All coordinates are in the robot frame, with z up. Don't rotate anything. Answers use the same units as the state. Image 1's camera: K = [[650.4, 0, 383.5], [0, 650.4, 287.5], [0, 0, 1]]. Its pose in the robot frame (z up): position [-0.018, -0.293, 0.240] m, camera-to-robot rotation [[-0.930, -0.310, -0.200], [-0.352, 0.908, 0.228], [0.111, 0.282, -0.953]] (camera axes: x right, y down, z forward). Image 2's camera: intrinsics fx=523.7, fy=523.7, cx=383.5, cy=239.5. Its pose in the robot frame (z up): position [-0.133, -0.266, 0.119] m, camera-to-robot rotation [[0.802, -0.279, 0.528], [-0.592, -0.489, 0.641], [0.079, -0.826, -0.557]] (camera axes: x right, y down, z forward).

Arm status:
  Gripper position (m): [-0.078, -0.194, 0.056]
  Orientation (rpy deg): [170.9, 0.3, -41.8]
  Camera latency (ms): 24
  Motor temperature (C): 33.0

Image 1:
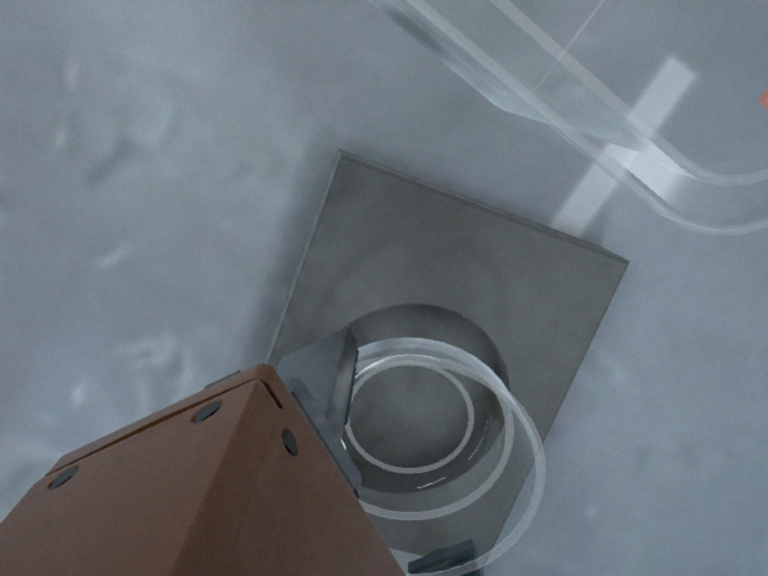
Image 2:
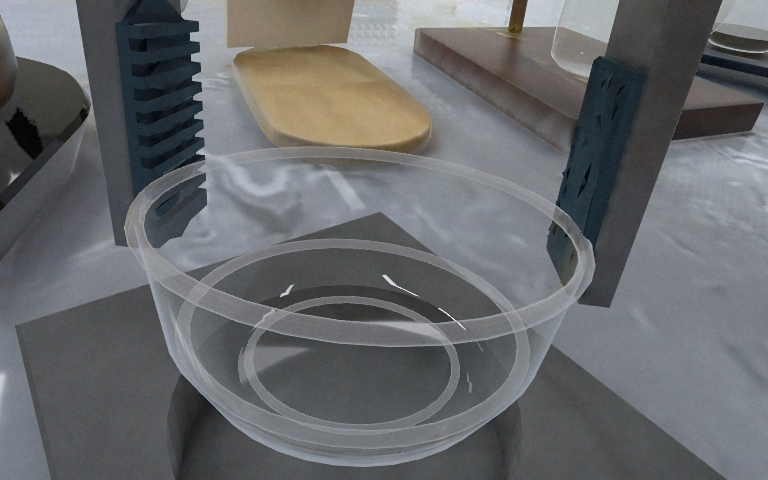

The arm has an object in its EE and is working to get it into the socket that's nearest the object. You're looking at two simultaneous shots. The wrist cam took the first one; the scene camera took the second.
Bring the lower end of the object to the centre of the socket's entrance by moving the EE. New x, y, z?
[-0.079, -0.195, 0.047]
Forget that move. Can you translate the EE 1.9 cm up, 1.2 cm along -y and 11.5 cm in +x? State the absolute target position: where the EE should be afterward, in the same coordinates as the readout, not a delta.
[0.037, -0.206, 0.075]
